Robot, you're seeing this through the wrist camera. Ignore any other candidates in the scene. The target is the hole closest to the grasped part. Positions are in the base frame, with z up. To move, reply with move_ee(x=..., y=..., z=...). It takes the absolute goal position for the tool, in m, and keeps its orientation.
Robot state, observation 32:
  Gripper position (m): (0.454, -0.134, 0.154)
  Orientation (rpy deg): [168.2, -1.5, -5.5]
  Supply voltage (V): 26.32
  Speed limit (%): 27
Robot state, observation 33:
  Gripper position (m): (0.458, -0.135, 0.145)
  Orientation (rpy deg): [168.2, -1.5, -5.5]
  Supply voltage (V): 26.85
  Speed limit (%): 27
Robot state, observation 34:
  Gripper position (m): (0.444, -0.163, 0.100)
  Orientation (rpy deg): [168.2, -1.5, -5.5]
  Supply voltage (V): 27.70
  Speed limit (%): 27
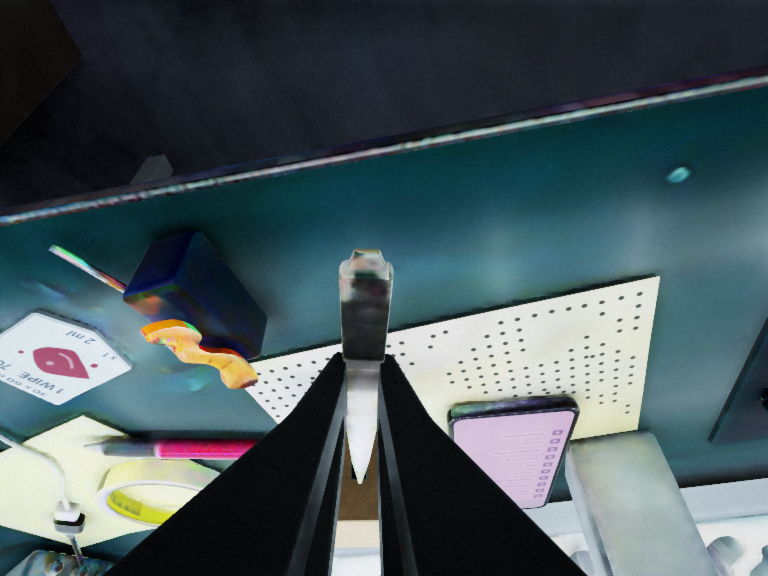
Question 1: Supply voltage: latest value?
27.70 V
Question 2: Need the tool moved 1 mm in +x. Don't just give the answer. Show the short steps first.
Now at (0.444, -0.163, 0.100)
Move by (0.001, 0.000, 0.000)
x: 0.444 + 0.001 = 0.445
y: -0.163 + 0.000 = -0.163
z: 0.100 + 0.000 = 0.100
Answer: move_ee(x=0.445, y=-0.163, z=0.100)
